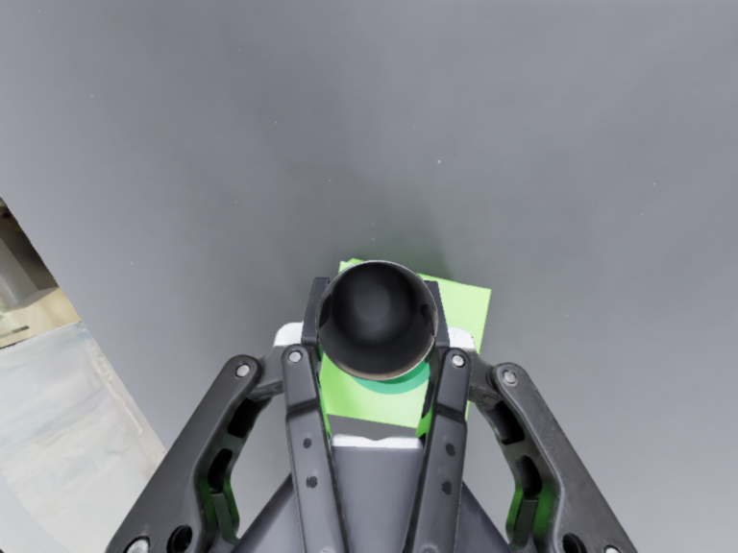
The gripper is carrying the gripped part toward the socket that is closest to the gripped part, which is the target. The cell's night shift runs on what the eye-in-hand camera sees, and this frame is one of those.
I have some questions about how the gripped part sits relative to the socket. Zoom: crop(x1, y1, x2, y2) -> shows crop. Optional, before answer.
crop(270, 170, 530, 430)
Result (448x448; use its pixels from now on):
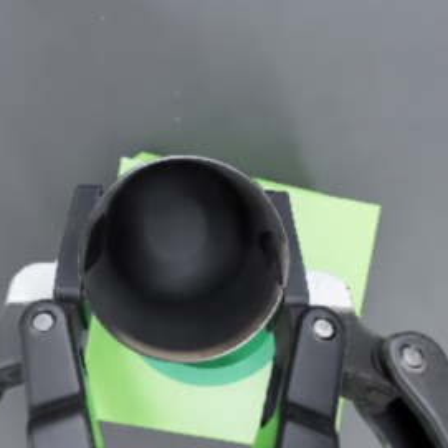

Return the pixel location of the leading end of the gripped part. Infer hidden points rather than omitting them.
(176,224)

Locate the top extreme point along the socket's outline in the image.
(209,221)

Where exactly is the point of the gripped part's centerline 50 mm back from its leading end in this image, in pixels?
(184,257)

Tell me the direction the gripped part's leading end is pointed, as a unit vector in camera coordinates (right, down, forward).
[-0.03, -0.07, 1.00]

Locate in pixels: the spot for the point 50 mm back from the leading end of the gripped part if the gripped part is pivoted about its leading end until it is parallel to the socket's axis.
(186,246)

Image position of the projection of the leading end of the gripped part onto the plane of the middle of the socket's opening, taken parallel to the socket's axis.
(175,224)

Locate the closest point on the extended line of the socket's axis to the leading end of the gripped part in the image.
(210,297)

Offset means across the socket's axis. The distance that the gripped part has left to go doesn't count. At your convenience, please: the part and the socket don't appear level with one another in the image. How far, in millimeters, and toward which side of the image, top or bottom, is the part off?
Toward the top, 27 mm

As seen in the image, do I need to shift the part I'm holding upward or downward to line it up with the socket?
downward
